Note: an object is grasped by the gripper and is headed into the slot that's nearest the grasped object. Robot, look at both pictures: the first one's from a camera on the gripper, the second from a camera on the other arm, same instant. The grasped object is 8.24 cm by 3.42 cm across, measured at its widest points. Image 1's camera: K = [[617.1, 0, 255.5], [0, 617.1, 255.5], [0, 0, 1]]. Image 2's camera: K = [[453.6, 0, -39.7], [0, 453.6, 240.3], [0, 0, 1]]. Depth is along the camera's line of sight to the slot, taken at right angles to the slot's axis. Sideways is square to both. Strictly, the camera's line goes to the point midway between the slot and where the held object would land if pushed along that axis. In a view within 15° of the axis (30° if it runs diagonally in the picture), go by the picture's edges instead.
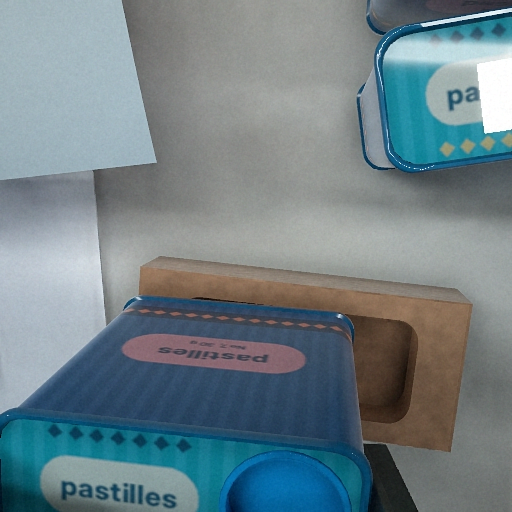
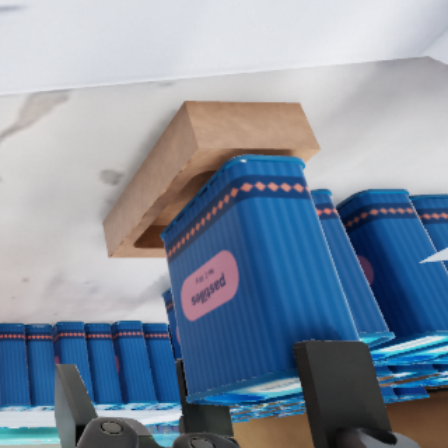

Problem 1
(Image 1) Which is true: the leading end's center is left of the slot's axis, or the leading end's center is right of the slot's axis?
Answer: Left
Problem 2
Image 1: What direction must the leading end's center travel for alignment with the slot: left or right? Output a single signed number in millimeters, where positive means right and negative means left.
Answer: 20.8
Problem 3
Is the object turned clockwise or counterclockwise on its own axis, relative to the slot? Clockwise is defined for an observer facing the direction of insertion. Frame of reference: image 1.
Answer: Counterclockwise
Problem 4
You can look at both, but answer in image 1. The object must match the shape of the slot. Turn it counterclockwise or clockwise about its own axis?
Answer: Clockwise
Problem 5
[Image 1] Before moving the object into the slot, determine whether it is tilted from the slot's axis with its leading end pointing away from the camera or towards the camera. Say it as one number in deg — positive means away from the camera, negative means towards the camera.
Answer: -3.6
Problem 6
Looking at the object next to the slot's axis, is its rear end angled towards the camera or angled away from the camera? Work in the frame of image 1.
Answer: Away
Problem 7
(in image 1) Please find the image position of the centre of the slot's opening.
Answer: (292, 360)
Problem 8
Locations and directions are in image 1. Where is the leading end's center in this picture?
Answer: (235, 347)
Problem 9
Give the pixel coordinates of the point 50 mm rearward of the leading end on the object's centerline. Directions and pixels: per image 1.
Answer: (209, 411)
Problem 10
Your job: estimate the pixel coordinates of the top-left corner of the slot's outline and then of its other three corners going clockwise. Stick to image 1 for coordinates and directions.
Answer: (179, 294), (421, 322), (407, 426), (172, 395)
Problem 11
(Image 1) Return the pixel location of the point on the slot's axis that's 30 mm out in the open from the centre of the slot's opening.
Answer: (287, 389)
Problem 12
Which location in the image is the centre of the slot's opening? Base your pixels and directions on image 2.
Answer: (192, 215)
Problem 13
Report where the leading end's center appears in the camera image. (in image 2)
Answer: (221, 203)
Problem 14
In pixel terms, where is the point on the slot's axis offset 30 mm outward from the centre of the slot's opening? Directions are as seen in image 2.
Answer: (206, 265)
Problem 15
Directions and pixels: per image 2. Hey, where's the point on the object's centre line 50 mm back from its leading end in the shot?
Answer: (243, 297)
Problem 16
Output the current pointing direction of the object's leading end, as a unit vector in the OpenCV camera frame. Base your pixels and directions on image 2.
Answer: [0.05, -0.90, 0.43]
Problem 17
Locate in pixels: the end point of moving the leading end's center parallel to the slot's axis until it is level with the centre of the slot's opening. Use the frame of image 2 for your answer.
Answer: (219, 196)
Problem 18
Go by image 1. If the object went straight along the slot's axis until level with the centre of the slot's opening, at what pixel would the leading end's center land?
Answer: (237, 344)
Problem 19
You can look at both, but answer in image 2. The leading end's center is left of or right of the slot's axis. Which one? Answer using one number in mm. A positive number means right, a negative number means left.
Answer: 14.4
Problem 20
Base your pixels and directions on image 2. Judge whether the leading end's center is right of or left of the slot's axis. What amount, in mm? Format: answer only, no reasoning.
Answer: Right, 14.4 mm
